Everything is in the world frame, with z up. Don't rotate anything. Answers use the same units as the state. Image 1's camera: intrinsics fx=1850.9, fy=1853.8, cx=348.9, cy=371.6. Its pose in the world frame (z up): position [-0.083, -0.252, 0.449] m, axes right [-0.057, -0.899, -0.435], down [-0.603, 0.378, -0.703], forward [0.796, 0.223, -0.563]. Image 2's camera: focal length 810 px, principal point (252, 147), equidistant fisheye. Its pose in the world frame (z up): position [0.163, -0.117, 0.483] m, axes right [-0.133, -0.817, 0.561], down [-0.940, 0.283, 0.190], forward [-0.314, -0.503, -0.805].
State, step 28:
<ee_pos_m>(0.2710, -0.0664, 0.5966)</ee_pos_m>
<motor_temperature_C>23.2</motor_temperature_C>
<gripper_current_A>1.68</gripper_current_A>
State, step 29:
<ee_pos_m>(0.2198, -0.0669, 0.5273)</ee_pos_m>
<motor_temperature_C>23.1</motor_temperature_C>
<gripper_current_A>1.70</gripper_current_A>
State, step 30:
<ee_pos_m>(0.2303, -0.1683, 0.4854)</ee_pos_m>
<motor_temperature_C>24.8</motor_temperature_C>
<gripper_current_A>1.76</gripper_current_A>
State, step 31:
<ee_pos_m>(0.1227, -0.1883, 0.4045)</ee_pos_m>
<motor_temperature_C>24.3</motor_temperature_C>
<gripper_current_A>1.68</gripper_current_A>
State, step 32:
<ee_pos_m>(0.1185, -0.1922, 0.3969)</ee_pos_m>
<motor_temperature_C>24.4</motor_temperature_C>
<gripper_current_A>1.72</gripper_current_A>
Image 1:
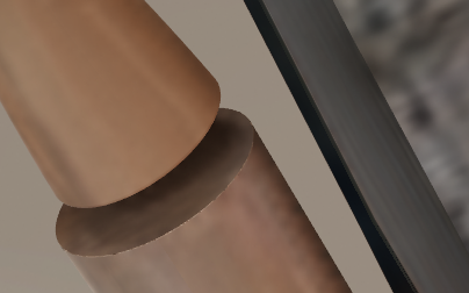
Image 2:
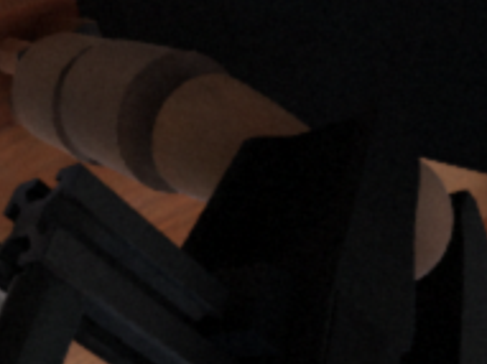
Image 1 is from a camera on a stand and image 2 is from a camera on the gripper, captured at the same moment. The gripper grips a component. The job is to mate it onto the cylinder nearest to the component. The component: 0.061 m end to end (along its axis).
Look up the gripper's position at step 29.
(0.2198, -0.0669, 0.5273)
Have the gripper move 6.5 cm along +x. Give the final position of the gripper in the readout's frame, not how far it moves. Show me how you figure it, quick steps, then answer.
Now at (0.1185, -0.1922, 0.3969)
Move by (0.0650, 0.0000, 0.0000)
x: 0.1185 + 0.0650 = 0.1835
y: -0.1922 + 0.0000 = -0.1922
z: 0.3969 + 0.0000 = 0.3969
So: (0.1835, -0.1922, 0.3969)
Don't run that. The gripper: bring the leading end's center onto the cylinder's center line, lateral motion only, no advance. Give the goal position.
(0.1203, -0.1905, 0.3969)
